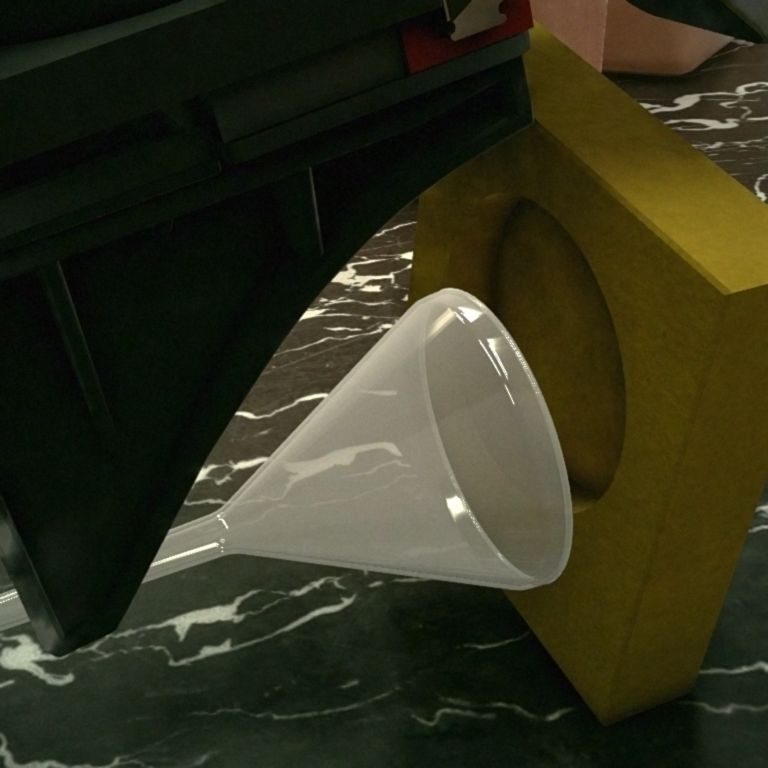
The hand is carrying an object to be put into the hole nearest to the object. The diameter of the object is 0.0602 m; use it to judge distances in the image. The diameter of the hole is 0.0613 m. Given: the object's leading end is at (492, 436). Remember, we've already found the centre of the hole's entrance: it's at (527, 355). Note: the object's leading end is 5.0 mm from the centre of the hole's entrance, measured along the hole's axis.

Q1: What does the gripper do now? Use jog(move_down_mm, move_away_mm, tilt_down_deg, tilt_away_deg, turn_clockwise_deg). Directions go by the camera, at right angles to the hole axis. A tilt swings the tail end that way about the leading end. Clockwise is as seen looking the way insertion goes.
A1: jog(-13.1, -13.1, -4, -6, 0)
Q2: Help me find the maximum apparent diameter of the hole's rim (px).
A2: 328
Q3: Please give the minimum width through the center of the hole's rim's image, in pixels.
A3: 164
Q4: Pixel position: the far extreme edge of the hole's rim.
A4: (457, 378)
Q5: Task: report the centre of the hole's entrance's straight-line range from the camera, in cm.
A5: 26.2 cm
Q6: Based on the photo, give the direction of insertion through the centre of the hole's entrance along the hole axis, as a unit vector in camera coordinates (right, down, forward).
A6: [0.89, -0.23, 0.40]
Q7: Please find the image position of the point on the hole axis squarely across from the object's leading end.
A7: (504, 361)
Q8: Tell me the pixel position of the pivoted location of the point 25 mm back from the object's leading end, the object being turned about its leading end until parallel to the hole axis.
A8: (377, 469)
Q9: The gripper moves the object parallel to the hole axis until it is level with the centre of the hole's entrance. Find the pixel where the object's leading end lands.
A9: (514, 430)
